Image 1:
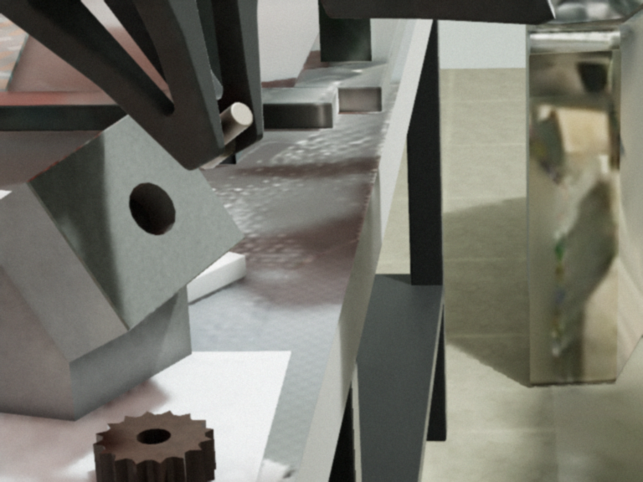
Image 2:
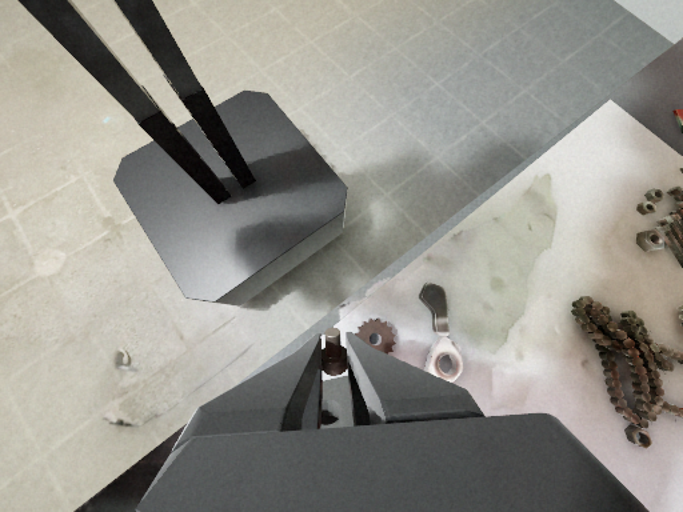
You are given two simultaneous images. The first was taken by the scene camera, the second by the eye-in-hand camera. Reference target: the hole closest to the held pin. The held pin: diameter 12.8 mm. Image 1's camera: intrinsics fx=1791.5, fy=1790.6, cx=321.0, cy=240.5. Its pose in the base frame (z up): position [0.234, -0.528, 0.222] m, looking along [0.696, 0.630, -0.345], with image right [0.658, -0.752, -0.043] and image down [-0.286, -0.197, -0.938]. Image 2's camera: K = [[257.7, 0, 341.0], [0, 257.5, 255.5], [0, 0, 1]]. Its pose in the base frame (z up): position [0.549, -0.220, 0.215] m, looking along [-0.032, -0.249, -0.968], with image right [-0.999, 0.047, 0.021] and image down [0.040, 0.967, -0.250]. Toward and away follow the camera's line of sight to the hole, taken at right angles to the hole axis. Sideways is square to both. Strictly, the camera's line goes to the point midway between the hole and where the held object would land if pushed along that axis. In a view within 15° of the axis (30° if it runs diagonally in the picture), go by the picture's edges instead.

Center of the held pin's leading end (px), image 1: (200, 147)
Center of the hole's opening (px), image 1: (152, 208)
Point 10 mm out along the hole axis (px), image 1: (172, 196)
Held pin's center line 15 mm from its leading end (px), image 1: (232, 122)
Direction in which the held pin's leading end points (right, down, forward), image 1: [-0.59, 0.40, 0.70]
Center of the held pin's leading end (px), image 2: (334, 365)
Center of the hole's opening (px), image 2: (327, 411)
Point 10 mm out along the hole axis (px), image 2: (326, 396)
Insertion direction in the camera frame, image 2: [0.05, 0.95, 0.29]
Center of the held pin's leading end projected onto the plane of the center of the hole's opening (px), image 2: (338, 421)
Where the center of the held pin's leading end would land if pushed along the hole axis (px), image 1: (127, 192)
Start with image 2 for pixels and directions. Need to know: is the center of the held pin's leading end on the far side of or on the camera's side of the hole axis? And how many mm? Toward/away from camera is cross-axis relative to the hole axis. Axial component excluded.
Camera's side, 7 mm
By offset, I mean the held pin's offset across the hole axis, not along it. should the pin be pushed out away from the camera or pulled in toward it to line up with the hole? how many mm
pushed out away from the camera, 7 mm
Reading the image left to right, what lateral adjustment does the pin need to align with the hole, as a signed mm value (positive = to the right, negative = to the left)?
-6 mm
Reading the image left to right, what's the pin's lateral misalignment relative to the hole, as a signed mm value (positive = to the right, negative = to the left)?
+6 mm
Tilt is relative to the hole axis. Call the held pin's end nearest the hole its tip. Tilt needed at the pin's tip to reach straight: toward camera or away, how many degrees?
Toward, 4.6°
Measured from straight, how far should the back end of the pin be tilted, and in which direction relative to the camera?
4.6°, away from the camera
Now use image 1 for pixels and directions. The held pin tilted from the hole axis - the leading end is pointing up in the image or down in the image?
Down
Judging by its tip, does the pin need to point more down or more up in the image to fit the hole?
up
